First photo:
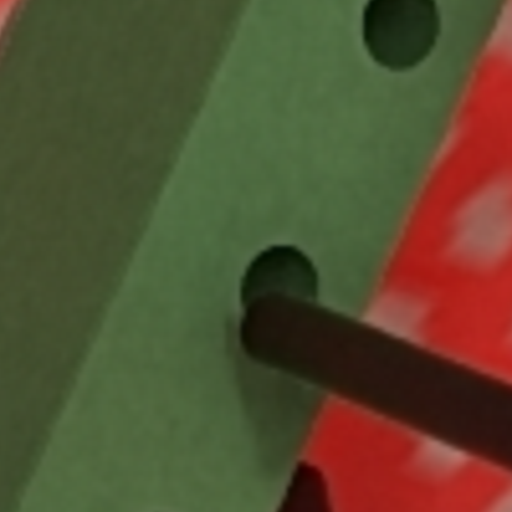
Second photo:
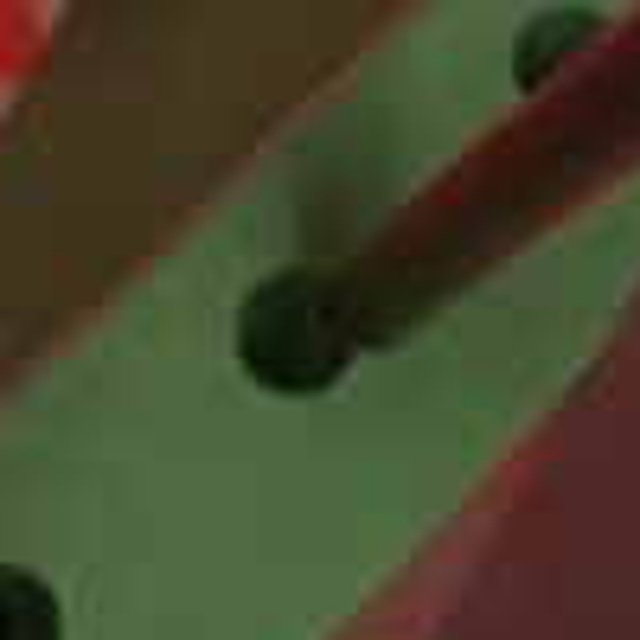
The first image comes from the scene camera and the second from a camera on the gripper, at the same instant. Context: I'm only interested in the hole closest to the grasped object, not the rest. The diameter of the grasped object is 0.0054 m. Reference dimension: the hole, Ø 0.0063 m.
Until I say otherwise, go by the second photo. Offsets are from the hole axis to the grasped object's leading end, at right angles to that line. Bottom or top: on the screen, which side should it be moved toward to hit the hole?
bottom
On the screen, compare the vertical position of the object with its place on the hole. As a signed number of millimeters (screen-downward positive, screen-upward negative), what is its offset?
-1 mm
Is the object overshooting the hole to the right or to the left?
right
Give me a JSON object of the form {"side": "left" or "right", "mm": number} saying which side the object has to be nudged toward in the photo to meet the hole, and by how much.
{"side": "left", "mm": 3}
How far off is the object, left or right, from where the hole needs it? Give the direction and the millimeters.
3 mm right
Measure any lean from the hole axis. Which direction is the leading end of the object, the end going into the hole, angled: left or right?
left
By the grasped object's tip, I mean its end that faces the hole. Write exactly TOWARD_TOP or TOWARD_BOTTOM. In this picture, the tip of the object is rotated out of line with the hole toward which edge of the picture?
TOWARD_BOTTOM
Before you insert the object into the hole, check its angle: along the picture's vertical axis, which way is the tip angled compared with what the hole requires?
Down
